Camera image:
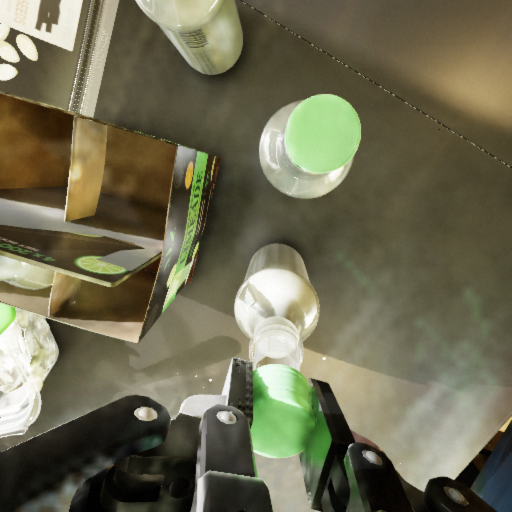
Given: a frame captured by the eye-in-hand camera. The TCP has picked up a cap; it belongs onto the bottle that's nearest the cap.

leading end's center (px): (276, 392)
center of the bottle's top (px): (275, 372)
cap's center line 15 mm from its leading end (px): (276, 424)
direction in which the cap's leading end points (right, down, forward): [0.05, -0.33, 0.94]
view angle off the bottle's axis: 32°
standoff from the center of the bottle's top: 12.6 mm
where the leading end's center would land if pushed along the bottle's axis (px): (276, 372)
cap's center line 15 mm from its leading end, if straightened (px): (275, 420)
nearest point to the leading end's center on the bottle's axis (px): (275, 391)
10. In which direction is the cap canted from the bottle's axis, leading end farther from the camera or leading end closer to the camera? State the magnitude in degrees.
closer, 6°
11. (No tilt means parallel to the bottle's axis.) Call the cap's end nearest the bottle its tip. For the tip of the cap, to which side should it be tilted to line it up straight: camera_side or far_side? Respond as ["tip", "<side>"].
["tip", "far_side"]
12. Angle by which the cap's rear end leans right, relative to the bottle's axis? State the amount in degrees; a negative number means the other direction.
0
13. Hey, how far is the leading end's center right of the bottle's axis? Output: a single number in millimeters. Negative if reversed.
0.2
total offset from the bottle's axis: 0.2 mm
